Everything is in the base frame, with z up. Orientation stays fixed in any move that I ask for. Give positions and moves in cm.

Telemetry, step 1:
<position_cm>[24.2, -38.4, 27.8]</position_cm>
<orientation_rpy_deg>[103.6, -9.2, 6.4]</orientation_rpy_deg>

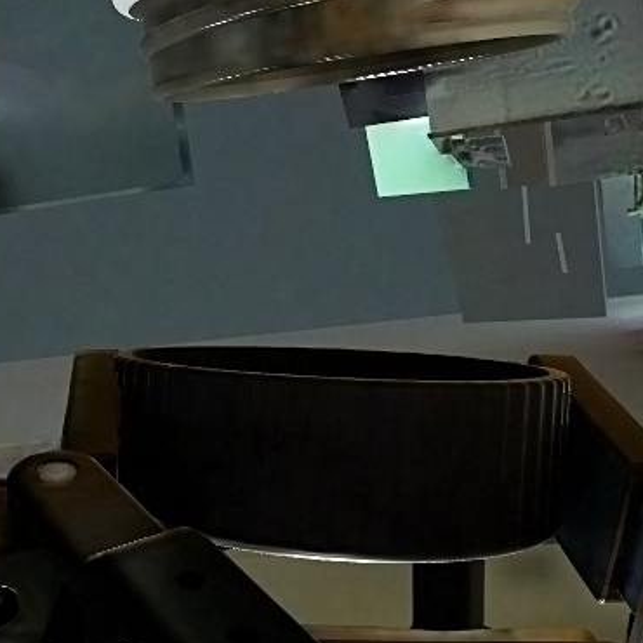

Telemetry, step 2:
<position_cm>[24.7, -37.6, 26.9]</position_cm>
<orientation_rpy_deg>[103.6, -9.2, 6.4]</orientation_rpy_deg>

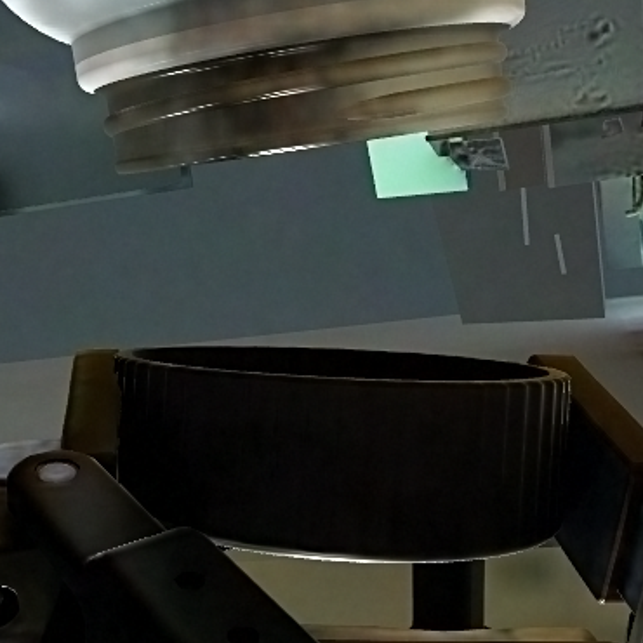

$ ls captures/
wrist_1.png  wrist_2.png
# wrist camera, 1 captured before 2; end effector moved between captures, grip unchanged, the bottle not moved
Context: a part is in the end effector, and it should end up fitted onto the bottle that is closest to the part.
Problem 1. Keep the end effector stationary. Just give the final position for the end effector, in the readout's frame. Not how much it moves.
[24.7, -37.6, 26.9]
